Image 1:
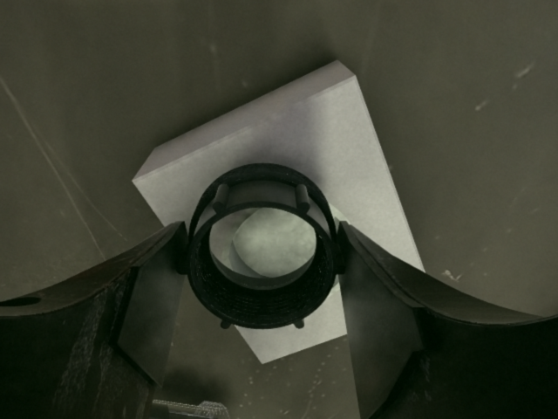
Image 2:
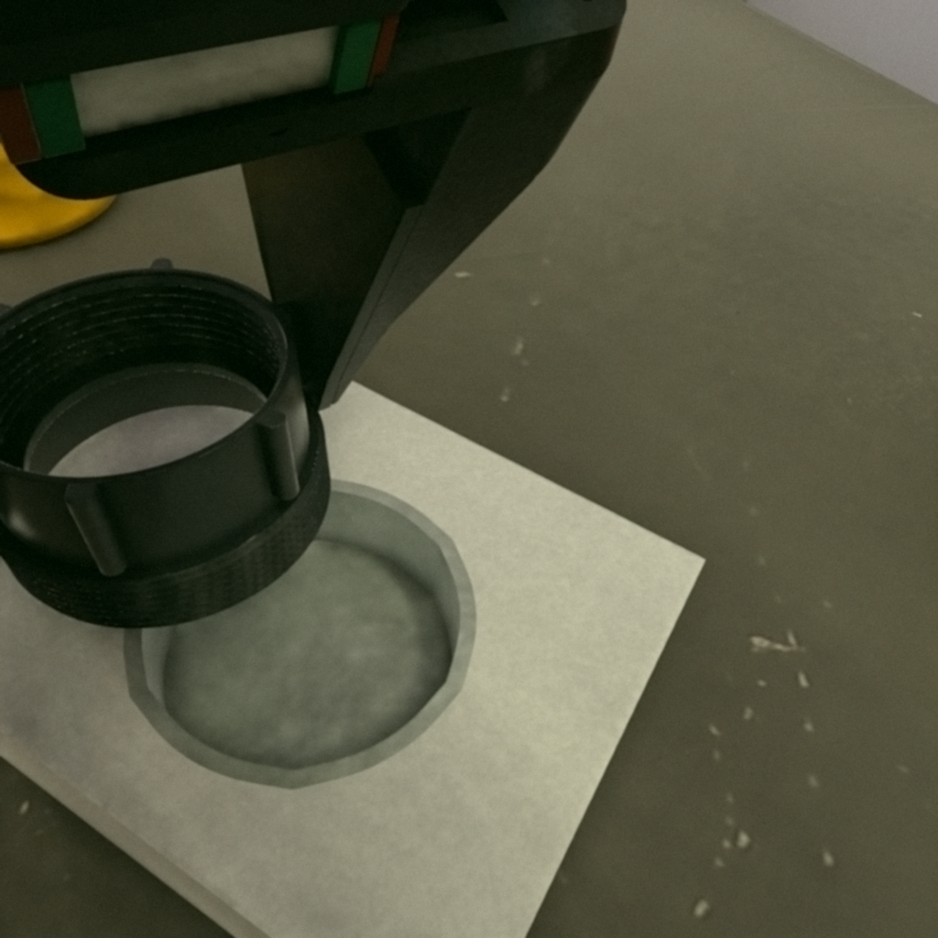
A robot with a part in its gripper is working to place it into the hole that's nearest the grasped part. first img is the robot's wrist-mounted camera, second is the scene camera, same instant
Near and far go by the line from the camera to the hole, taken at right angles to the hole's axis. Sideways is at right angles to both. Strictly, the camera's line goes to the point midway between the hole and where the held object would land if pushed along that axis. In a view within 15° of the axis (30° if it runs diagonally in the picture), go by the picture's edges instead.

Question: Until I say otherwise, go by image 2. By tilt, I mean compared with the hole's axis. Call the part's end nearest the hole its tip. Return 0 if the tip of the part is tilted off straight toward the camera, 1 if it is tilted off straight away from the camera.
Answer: 0

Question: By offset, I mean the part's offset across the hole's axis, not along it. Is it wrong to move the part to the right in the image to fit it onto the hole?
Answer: No

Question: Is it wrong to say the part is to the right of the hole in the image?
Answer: Yes

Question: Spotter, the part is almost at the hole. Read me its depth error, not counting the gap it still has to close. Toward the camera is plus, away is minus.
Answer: -21.0 mm

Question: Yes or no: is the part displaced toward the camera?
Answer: No

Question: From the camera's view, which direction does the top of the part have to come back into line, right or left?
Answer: Right
